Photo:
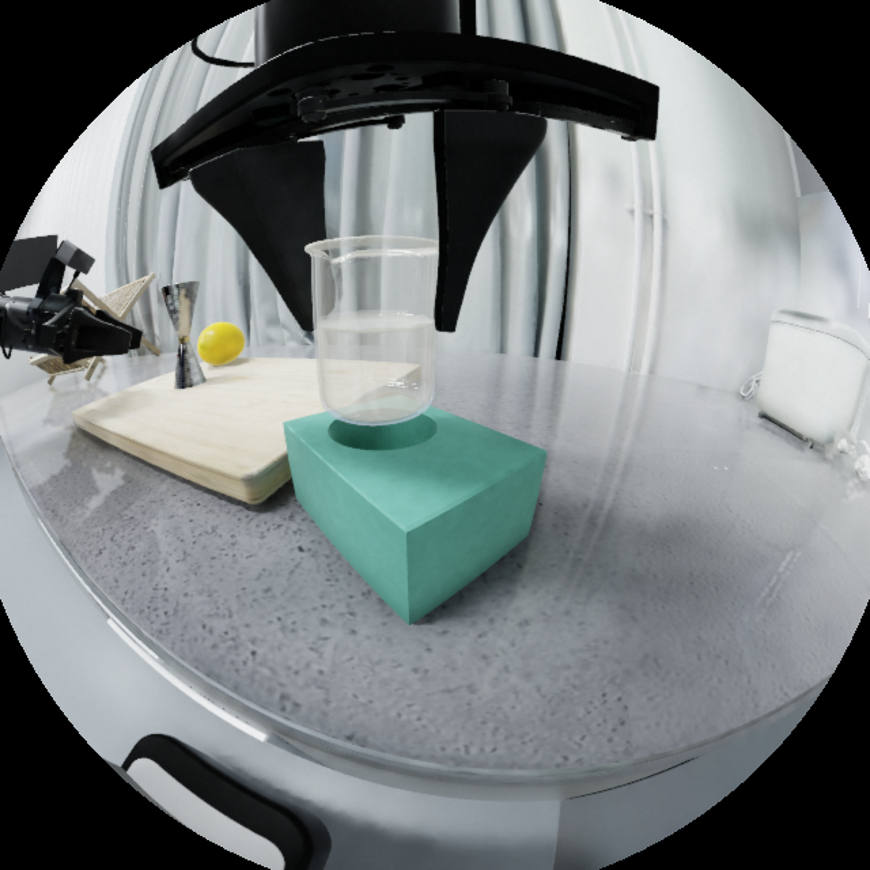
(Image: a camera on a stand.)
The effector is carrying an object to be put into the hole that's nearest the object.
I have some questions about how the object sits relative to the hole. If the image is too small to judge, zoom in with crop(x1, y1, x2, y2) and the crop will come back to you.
crop(180, 140, 500, 460)
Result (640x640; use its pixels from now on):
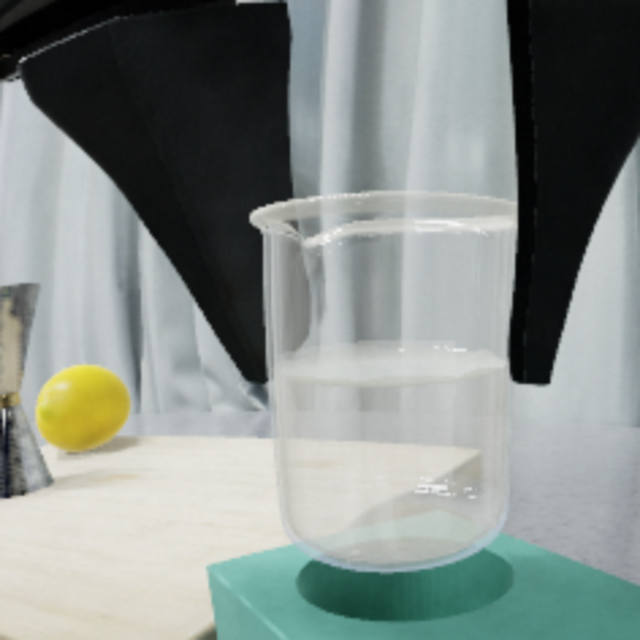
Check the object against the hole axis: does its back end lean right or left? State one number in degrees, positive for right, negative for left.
-0.6
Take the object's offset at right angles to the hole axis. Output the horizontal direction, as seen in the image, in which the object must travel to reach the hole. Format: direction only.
right
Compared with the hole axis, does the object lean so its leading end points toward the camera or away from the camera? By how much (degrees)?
Away, 4.8°
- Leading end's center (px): (395, 531)
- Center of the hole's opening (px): (405, 573)
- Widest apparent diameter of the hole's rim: 219 px
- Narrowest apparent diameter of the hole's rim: 84 px
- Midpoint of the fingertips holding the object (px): (406, 359)
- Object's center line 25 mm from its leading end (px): (392, 405)
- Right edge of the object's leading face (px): (497, 528)
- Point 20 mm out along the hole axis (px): (402, 478)
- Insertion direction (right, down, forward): [-0.03, 0.92, 0.40]
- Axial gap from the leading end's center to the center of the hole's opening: 11 mm
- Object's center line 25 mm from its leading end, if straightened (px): (393, 403)
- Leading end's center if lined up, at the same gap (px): (403, 524)
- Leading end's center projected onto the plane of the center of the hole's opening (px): (397, 581)
